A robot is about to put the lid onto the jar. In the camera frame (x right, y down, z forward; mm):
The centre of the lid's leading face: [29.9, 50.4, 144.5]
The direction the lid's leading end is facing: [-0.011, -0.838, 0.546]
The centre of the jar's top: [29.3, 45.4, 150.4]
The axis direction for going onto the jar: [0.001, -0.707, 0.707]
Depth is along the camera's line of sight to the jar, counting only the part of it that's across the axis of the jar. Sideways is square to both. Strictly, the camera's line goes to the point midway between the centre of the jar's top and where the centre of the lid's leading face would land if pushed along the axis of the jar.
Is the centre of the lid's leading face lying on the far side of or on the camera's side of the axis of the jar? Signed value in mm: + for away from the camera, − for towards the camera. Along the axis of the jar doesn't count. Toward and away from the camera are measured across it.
-0.6
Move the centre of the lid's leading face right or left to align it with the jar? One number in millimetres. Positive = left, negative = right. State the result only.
0.8
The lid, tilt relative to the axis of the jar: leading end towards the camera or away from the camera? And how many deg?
Towards, 12°
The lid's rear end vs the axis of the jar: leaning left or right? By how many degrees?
Left, 2°
